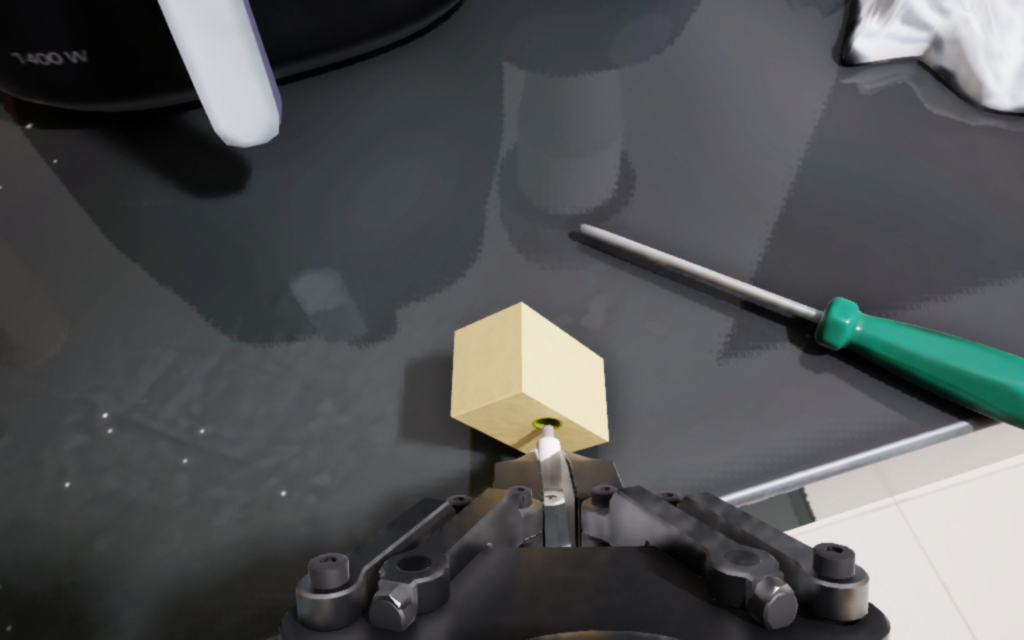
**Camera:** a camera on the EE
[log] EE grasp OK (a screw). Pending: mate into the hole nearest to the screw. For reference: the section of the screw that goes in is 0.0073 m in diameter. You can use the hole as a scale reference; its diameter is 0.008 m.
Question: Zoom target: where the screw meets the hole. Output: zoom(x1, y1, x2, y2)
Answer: zoom(480, 410, 600, 530)
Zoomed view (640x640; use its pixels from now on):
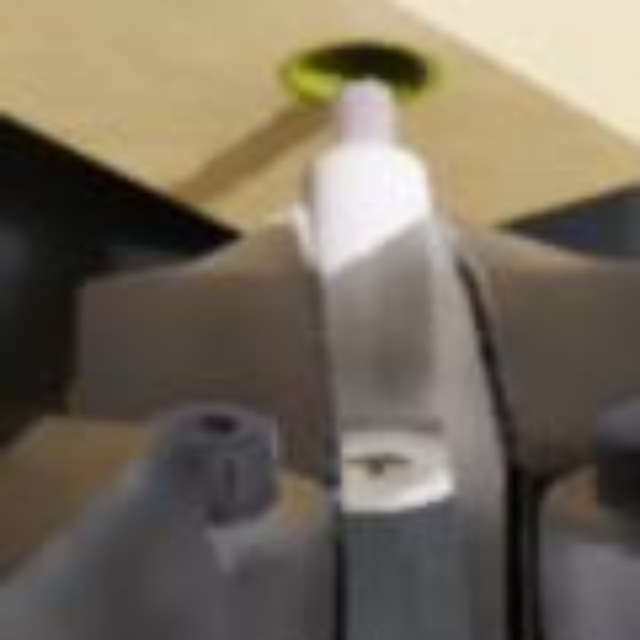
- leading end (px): x=359, y=89
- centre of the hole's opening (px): x=360, y=73
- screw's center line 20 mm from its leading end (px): x=373, y=414
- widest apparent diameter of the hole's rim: 140 px
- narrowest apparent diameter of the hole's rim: 59 px
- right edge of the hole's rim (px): x=430, y=72
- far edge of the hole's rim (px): x=361, y=102
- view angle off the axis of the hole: 65°
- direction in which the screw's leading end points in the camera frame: [-0.01, -0.81, 0.58]
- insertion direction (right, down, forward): [0.00, -0.84, 0.54]
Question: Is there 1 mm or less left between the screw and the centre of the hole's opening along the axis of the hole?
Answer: yes
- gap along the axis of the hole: 0.001 m
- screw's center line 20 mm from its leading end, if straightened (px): x=367, y=422
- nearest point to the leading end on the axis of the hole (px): x=360, y=84
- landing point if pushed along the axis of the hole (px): x=359, y=78
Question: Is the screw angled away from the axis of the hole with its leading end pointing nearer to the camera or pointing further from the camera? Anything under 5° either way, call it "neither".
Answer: neither
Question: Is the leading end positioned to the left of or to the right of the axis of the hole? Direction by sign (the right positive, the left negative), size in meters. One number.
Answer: 0.000
